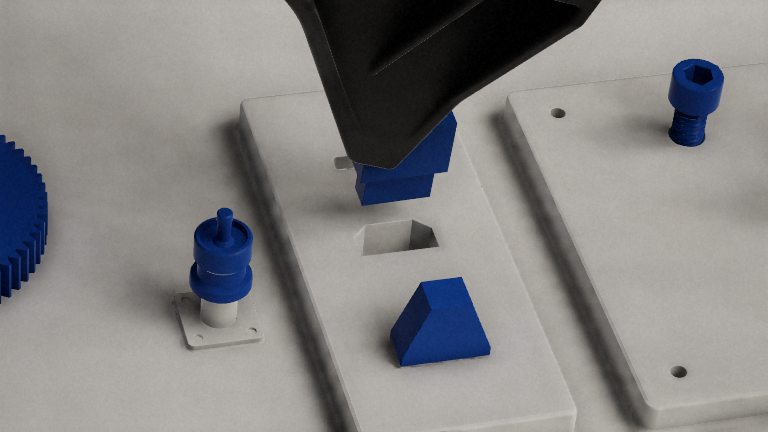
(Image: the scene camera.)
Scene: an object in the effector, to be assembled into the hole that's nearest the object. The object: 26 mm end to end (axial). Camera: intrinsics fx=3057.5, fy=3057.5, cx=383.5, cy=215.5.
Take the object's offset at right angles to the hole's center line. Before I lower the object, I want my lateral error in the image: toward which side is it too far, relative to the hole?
The left.
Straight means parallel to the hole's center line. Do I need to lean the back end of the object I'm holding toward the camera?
No.
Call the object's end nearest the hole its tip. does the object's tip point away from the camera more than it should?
yes
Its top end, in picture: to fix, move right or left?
left
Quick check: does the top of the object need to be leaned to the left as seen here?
Yes.
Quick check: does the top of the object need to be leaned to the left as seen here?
Yes.
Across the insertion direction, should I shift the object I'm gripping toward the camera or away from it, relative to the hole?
I should shift it toward the camera.
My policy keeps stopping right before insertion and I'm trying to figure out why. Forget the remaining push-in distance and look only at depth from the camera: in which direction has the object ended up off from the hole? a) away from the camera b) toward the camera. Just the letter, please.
a
